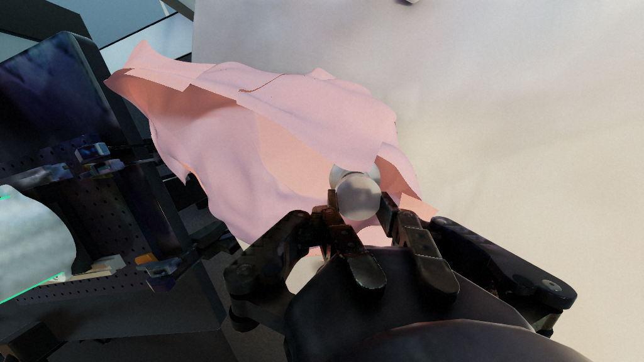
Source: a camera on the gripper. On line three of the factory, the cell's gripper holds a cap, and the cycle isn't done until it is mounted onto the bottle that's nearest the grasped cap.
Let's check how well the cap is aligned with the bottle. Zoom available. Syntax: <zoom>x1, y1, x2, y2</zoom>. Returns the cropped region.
<zoom>300, 150, 400, 250</zoom>
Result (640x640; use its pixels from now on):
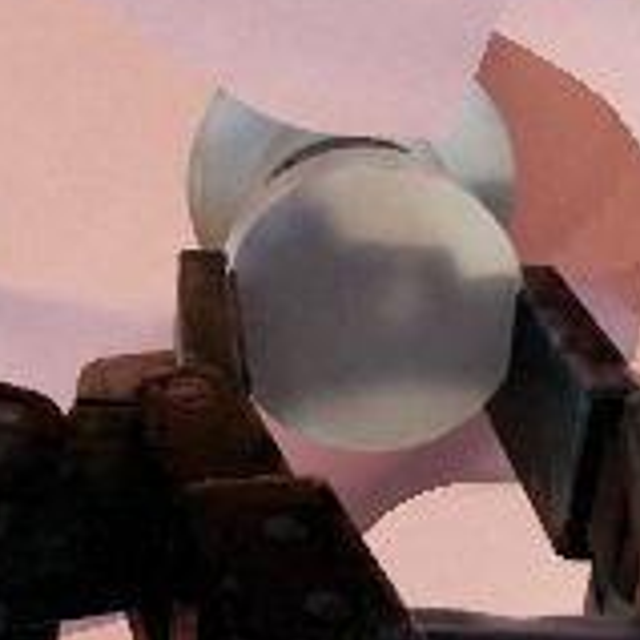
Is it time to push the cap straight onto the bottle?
Not yet. Tilt the cap's rear end 5 degrees to the left, pivoting on its leading end. Shift the cap 2.6 mm nearer to the camera. Then guide it straight on.
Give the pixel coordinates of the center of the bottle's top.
(352, 235)
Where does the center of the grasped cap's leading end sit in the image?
(361, 285)
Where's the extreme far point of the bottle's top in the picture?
(364, 331)
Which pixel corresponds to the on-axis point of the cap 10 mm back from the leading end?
(370, 308)
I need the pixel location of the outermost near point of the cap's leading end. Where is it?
(343, 148)
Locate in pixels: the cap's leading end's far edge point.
(377, 416)
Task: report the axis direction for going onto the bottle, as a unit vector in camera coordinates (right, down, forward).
[0.13, -0.27, 0.96]
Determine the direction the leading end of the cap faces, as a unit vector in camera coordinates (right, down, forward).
[0.05, -0.22, 0.97]
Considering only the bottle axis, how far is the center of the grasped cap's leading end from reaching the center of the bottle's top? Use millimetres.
15.6 mm
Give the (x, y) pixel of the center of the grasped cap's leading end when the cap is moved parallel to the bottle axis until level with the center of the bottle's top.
(356, 250)
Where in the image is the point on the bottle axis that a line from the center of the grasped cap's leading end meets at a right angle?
(356, 268)
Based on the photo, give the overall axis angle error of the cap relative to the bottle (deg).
5 degrees
